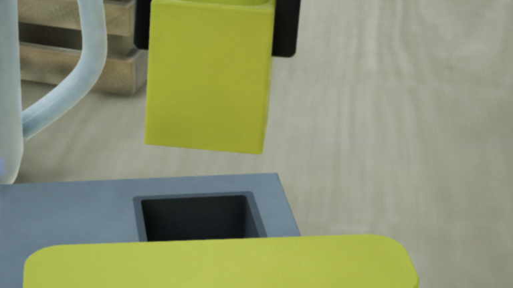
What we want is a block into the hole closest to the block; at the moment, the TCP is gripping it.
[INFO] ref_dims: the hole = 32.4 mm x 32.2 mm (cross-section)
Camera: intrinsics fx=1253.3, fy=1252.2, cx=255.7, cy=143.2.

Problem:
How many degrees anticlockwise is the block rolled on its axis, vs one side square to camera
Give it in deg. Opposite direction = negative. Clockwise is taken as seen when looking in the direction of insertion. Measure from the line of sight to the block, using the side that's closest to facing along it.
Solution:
-4

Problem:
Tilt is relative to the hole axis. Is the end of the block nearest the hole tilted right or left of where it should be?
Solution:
left

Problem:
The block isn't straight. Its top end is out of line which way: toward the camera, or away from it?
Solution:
away

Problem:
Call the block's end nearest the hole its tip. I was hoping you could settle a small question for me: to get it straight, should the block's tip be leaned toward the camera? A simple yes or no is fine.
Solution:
No

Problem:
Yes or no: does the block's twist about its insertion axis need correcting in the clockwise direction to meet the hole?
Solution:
No

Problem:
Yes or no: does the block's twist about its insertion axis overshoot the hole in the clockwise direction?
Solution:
Yes

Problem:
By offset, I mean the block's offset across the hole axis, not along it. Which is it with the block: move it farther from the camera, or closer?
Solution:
Move it farther from the camera, 12 mm.

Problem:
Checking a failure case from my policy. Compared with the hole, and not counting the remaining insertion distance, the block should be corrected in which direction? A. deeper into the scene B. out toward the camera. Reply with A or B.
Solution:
A

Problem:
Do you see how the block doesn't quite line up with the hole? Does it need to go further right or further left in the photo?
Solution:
It needs to go further left.

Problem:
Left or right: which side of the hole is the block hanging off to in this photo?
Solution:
right
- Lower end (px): [208, 131]
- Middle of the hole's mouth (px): [200, 223]
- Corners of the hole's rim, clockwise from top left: [140, 199], [245, 194], [263, 249], [149, 255]
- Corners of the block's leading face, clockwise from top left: [159, 109], [267, 119], [262, 155], [143, 144]
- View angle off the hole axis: 60°
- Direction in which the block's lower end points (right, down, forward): [-0.08, 0.95, 0.32]
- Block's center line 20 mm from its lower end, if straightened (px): [209, 63]
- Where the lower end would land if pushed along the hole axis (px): [205, 245]
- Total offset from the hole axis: 12 mm
